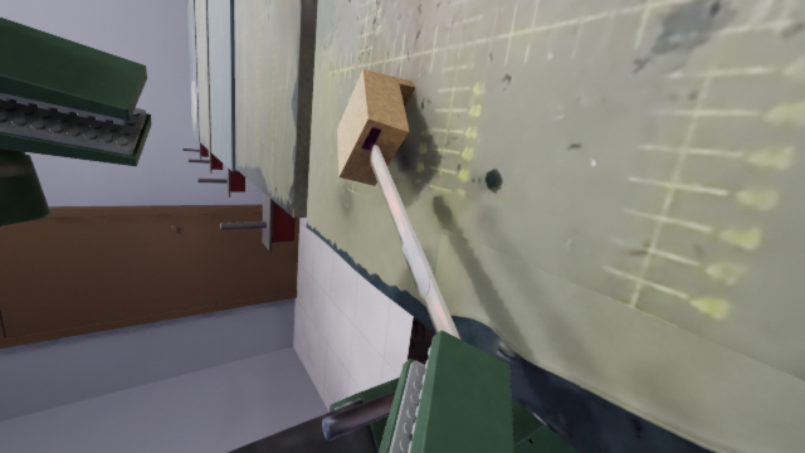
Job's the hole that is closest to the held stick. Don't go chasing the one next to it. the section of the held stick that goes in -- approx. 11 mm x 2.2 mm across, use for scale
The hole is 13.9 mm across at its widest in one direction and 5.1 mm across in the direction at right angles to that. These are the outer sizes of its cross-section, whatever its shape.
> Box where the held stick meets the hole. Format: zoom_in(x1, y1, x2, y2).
zoom_in(310, 90, 450, 230)
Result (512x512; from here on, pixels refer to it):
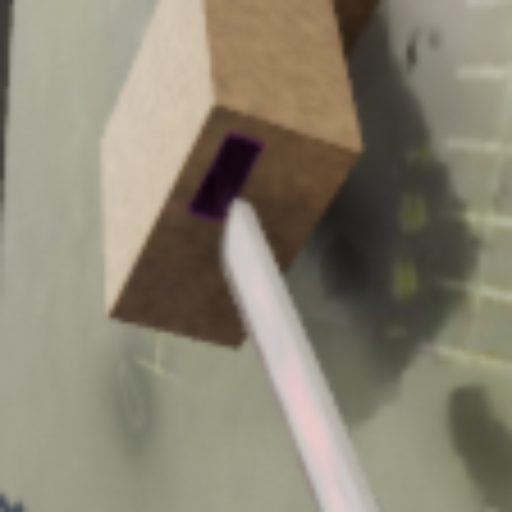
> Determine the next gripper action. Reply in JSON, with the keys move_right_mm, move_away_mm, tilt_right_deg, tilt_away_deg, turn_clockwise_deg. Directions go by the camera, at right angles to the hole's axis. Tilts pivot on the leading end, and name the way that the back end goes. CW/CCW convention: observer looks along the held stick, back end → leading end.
{"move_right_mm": -0.1, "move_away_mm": 0.3, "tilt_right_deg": -11, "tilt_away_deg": 2, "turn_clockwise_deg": 12}
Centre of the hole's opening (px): x=225, y=178
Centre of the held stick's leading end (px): x=230, y=222
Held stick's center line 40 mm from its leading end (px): x=319, y=443
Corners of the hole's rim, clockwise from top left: x=227, y=134, x=262, y=145, x=222, y=219, x=189, y=209
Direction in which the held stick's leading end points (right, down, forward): [-0.31, -0.77, 0.56]
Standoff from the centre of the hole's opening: 9.2 mm
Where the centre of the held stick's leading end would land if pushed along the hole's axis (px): x=225, y=176
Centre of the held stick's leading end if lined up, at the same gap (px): x=230, y=224
